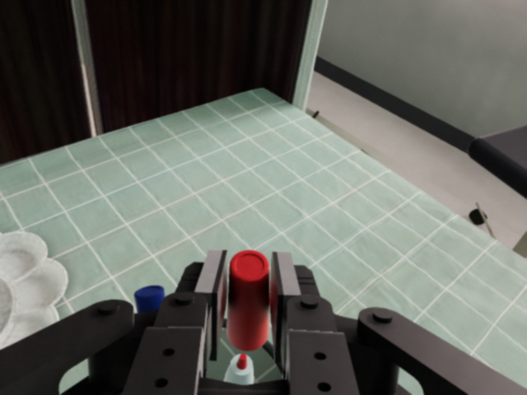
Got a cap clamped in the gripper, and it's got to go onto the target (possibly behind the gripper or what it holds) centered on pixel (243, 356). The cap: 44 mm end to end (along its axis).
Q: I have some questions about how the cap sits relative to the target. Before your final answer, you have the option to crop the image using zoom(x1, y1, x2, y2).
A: zoom(180, 260, 300, 380)
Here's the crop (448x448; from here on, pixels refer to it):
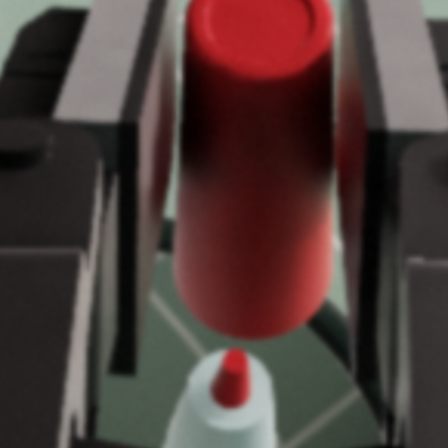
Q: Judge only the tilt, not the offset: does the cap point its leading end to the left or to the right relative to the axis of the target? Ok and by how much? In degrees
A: 4.2 degrees right
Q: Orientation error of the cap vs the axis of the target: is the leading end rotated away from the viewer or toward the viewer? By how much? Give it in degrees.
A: 2.7 degrees away
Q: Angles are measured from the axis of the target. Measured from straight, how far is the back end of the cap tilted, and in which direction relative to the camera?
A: 2.7°, toward the camera
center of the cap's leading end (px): (253, 265)
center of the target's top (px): (236, 360)
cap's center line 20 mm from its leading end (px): (255, 165)
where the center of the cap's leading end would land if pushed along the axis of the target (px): (236, 360)
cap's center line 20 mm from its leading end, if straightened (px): (271, 159)
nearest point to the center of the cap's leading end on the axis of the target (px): (252, 265)
